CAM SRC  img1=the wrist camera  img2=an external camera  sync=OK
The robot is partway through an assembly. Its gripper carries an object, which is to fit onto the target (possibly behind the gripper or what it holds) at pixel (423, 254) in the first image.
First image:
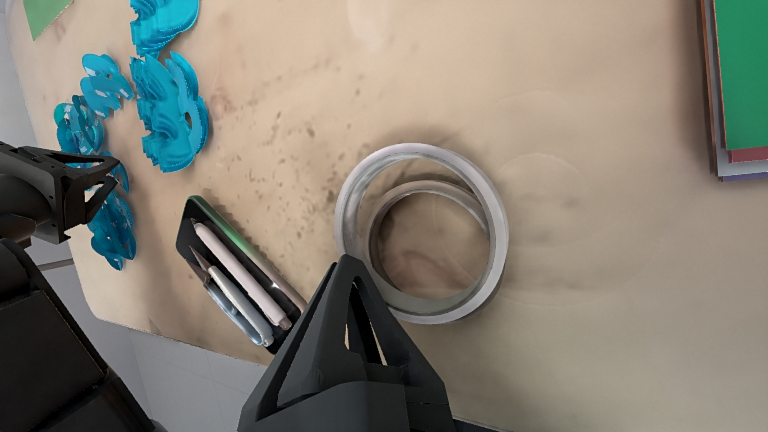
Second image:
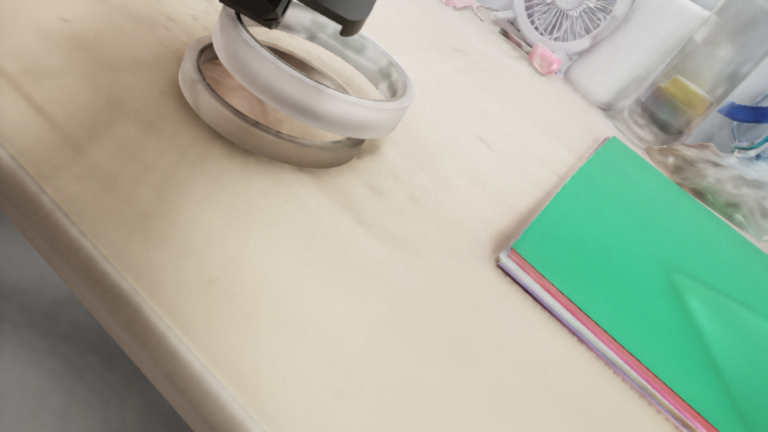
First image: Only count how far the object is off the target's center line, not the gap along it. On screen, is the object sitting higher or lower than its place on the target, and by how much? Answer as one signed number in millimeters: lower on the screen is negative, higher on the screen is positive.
+15.5 mm
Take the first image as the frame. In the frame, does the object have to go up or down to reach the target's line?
It has to go down in the frame.
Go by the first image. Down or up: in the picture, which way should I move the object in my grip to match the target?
down
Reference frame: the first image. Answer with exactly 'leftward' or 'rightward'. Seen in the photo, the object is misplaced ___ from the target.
leftward
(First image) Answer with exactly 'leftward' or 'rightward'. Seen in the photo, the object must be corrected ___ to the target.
rightward
